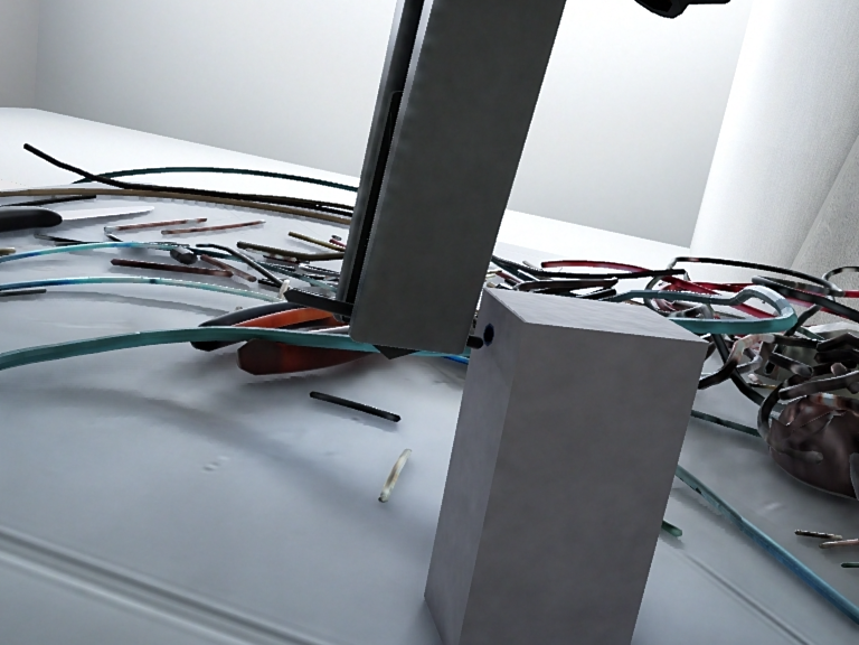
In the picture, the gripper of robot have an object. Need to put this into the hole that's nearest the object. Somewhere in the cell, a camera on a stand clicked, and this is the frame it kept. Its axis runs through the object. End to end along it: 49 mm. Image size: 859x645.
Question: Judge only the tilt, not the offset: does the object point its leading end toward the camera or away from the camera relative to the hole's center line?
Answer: away

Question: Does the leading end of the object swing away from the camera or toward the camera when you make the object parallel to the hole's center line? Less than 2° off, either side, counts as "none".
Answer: toward

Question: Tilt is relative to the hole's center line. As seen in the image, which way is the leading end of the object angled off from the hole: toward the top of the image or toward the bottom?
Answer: bottom

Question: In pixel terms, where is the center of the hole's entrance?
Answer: (488, 334)

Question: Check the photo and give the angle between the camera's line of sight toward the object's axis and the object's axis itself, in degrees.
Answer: 61°

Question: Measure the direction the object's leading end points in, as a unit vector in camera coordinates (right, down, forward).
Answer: [0.88, 0.23, 0.42]

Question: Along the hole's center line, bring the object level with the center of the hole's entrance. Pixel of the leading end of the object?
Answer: (489, 345)

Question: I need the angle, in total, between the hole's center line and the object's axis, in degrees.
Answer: 12°
